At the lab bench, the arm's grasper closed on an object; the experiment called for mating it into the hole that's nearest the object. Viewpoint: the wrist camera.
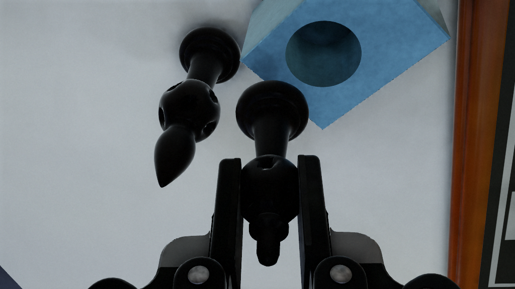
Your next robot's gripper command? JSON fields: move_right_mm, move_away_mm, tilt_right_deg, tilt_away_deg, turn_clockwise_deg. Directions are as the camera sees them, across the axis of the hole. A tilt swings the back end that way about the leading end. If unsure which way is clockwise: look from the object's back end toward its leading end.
{"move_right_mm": 16.9, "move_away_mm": -12.0, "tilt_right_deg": -4, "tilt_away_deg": 0, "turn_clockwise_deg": 0}
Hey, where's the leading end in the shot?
[272, 108]
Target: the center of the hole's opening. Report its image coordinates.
[323, 55]
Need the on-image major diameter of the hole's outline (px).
76 px
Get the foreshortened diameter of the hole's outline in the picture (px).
66 px
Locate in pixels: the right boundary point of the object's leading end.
[308, 109]
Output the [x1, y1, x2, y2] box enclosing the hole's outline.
[285, 20, 361, 87]
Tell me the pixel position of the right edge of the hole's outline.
[361, 58]
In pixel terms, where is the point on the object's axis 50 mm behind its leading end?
[269, 212]
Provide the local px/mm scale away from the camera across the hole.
2.4
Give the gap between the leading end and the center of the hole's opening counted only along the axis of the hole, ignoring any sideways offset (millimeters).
19.6 mm
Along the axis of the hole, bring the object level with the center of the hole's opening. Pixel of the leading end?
[276, 79]
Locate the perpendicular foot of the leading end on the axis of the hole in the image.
[322, 84]
